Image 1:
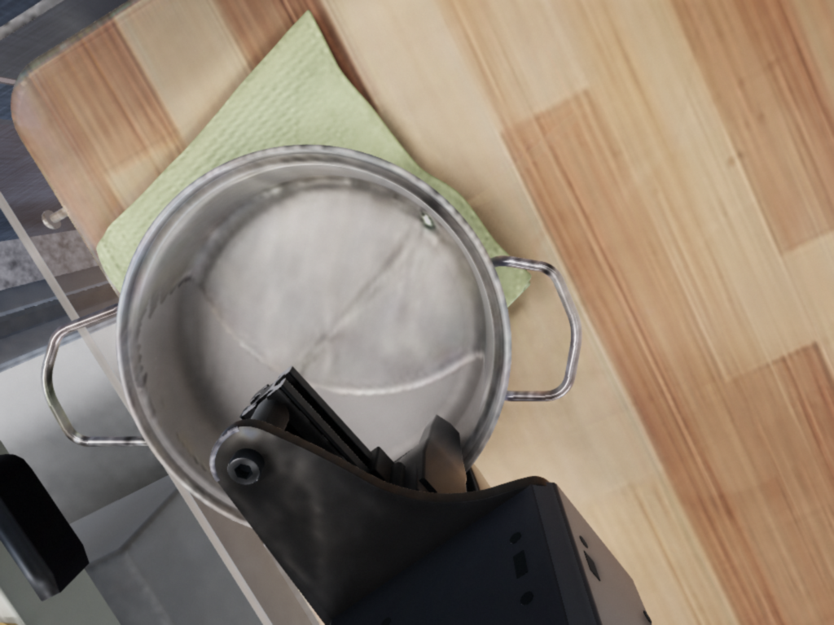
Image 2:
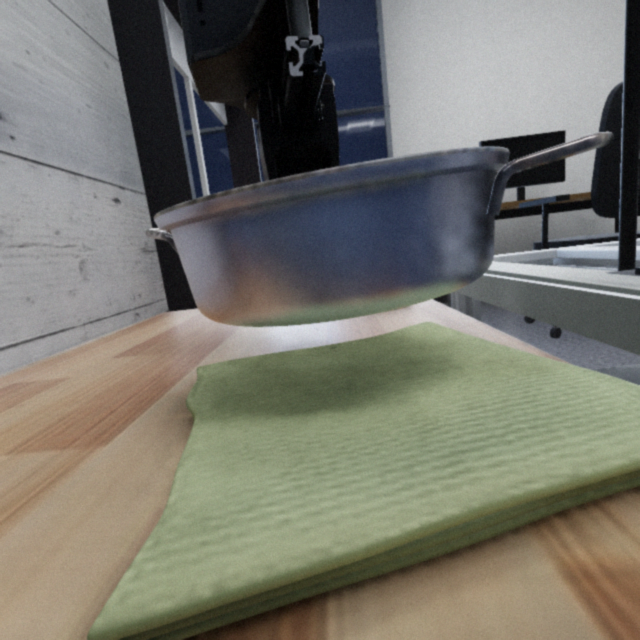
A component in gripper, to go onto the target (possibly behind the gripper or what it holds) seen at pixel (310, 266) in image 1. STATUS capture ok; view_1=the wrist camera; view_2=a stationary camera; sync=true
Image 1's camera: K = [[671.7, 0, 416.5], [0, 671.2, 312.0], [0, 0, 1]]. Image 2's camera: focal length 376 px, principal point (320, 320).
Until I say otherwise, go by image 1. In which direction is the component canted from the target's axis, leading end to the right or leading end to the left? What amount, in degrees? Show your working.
Leading end at (332, 331)
20 mm back along its center line: (317, 342)
If it were straight, that would be at (316, 349)
The difference has a component of 1.3 px to the right
At about 3.83 px/mm, that's 1.3 / 3.83 = 0.3 mm
Its tail end leans asin(0.3 / 20) = 1° that way, so its leading end points to the left
=> Left, 1°

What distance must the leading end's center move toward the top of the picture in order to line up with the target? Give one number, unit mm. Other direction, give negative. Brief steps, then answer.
Leading end at (332, 331), target at (310, 266)
Gap along the axis ≈ 25.2 mm
Pushed straight on, it lands at (349, 313)
Its miss has a component of 45.8 px toward the bottom of the picture
Scale that way ≈ 3.06 px/mm
Offset = 45.8 / 3.06 = 15.0 mm
=> 15.0

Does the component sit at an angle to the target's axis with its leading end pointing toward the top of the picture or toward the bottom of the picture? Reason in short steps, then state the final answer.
Leading end at (332, 331)
20 mm back along its center line: (317, 342)
If it were straight, that would be at (316, 349)
The difference has a component of 6.8 px toward the top of the picture
At about 3.76 px/mm, that's 6.8 / 3.76 = 1.8 mm
Its tail end leans asin(1.8 / 20) = 5° that way, so its leading end points toward the bottom of the picture
=> Down
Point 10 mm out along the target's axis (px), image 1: (302, 271)
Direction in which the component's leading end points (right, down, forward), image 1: [0.07, -0.12, 0.99]
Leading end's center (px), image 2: (342, 287)
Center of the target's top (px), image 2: (367, 382)
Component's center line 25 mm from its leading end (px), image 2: (328, 206)
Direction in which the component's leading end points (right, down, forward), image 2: [0.17, 0.95, 0.25]
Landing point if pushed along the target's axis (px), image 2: (350, 363)

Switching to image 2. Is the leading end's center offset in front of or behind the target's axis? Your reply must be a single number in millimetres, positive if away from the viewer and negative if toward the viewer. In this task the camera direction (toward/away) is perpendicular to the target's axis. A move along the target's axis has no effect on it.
18.7

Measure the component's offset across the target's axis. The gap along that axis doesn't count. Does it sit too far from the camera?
Yes.
